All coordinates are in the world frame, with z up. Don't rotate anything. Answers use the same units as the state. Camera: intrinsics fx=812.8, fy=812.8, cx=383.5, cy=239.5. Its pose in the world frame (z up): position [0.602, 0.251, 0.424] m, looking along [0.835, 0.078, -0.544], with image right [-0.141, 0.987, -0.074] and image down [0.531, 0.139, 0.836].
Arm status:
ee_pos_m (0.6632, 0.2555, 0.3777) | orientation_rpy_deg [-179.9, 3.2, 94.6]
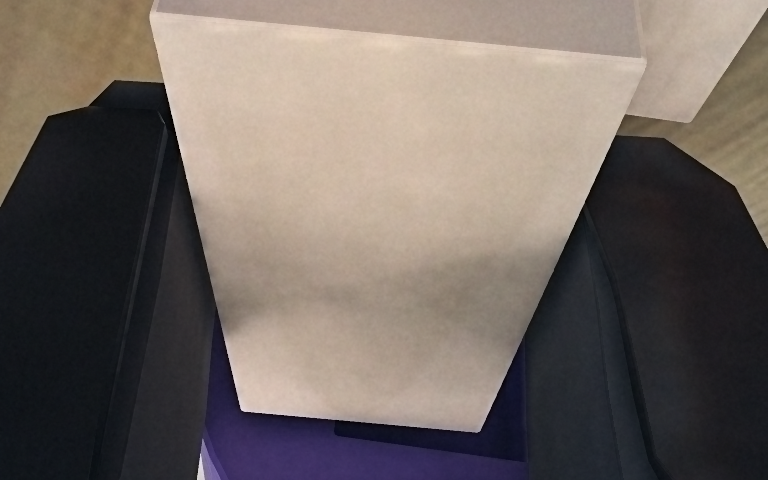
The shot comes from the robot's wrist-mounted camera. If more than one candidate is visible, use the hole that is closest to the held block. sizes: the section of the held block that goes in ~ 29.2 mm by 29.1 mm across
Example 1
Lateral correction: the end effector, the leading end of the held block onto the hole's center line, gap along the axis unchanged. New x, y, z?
(0.6632, 0.2684, 0.3775)
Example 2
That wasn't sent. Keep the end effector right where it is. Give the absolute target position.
(0.6632, 0.2555, 0.3777)
